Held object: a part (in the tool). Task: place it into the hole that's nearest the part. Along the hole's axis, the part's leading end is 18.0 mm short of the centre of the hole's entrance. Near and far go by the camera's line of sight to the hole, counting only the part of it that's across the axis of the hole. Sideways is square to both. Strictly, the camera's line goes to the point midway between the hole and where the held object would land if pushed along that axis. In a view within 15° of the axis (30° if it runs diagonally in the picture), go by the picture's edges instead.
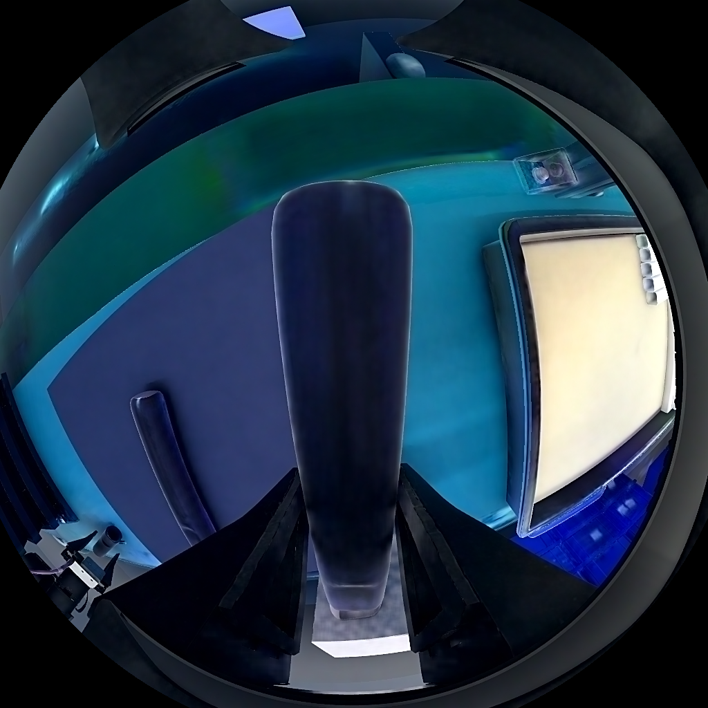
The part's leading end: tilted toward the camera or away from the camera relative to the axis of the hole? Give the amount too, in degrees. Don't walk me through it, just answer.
13° away
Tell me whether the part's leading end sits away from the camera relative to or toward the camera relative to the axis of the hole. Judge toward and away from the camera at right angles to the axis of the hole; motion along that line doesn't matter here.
Toward
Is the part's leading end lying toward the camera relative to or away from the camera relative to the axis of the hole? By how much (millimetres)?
4.8 mm toward
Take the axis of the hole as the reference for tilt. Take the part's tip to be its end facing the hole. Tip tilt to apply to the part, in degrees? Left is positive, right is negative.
-10°
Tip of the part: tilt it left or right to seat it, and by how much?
Right by 10°
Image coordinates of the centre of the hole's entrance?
(355, 599)
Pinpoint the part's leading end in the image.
(355, 590)
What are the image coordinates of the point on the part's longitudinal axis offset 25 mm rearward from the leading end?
(354, 574)
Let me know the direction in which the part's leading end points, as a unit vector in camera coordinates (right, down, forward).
[0.02, 0.95, 0.31]
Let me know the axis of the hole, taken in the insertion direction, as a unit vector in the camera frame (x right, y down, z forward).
[0.28, 0.94, 0.19]
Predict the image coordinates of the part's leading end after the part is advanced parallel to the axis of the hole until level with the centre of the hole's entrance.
(363, 602)
